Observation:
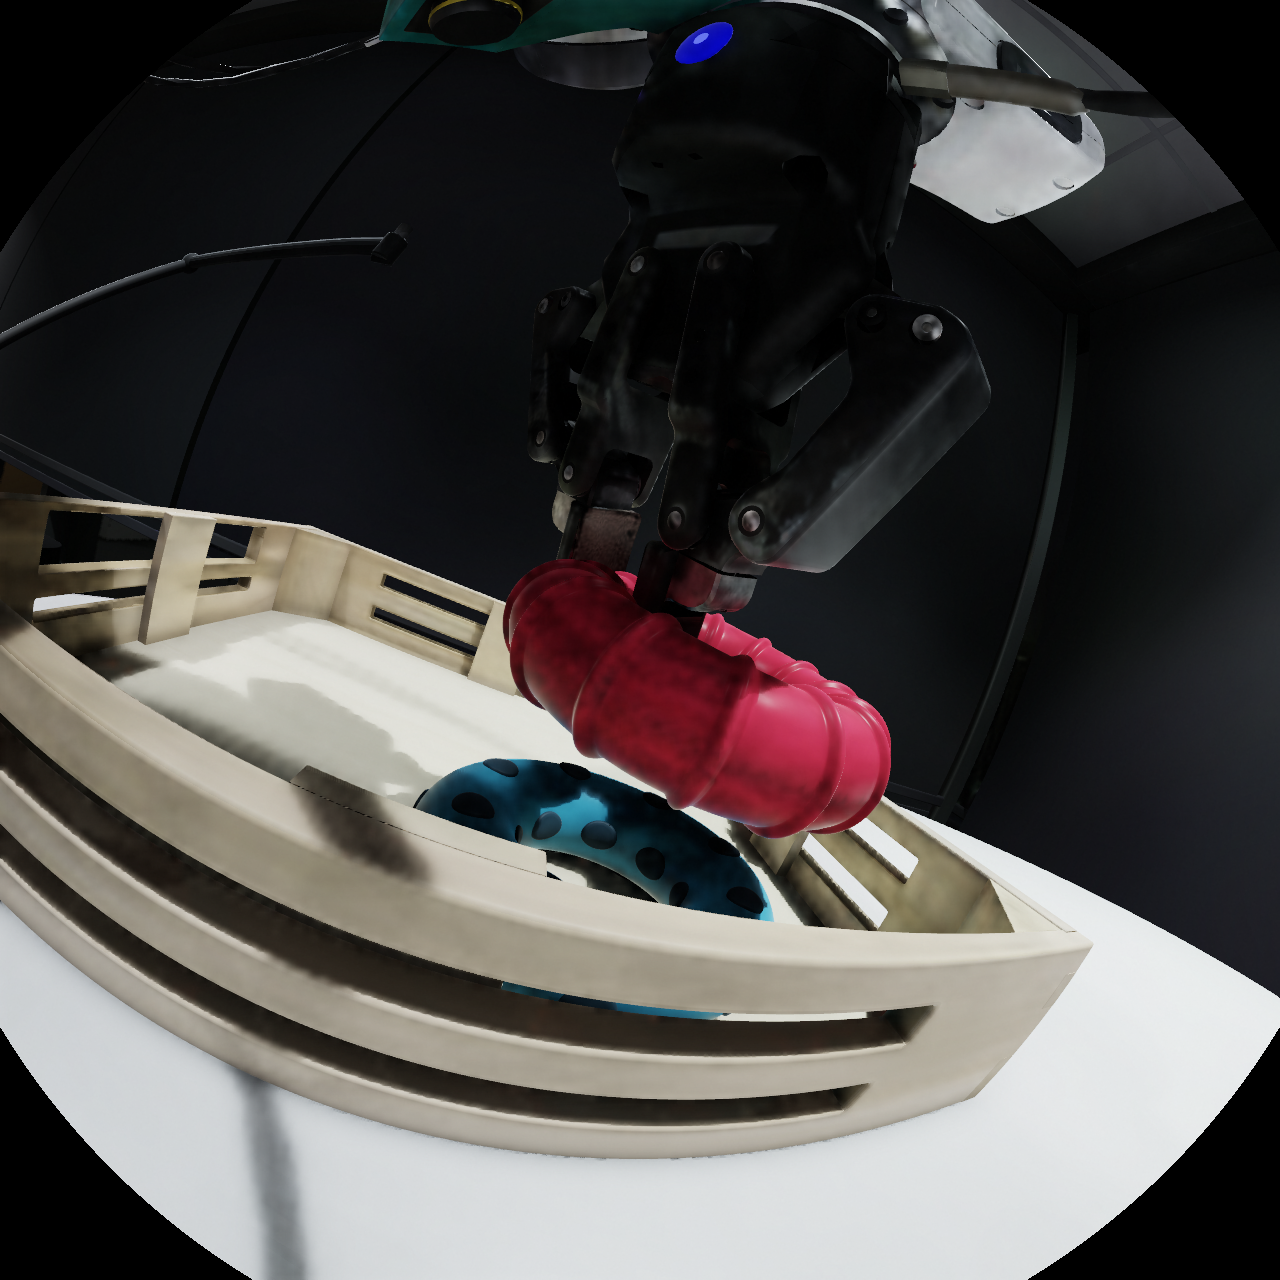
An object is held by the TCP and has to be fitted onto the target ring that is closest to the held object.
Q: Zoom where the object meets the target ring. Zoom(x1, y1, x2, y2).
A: zoom(430, 500, 980, 1050)
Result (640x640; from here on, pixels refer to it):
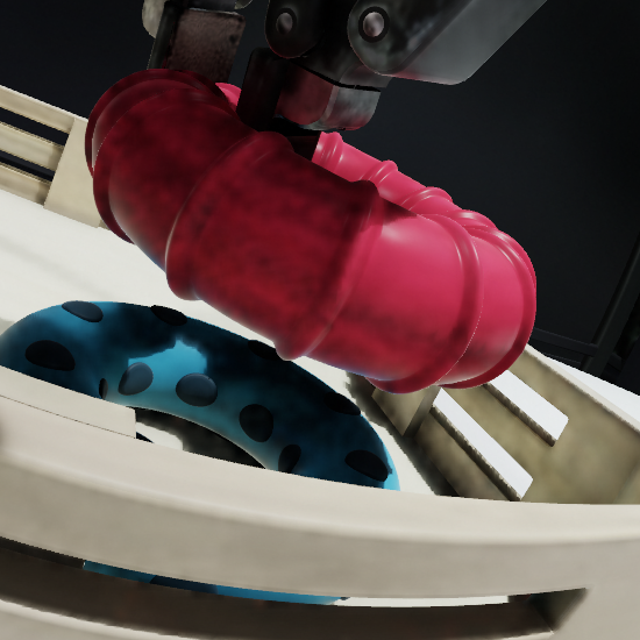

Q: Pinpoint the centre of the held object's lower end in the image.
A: x=285, y=274

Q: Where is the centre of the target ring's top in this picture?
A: x=217, y=383

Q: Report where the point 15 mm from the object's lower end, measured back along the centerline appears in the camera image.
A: x=318, y=211

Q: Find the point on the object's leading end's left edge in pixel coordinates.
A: x=114, y=184

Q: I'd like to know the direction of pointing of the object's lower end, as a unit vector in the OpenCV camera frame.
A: [-0.43, 0.89, 0.17]

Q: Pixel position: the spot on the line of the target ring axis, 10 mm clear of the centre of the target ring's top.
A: x=235, y=343

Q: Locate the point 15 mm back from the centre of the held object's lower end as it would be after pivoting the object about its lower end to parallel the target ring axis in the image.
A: x=313, y=208

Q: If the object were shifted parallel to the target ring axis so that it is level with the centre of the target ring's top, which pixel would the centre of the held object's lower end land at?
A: x=236, y=384

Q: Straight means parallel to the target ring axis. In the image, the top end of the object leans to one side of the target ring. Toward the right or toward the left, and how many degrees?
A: Toward the right, 4°

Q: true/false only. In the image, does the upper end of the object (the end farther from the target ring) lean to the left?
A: false

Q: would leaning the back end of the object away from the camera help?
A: yes

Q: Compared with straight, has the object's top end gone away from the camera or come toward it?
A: Toward

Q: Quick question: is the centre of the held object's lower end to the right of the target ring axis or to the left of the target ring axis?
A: right

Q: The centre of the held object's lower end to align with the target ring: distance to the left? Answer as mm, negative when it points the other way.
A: 3.8

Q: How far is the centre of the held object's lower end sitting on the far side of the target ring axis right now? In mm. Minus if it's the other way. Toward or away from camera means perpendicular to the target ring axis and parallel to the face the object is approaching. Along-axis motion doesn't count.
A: 3.6

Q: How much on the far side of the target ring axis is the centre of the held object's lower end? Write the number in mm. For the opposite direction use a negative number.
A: 3.6
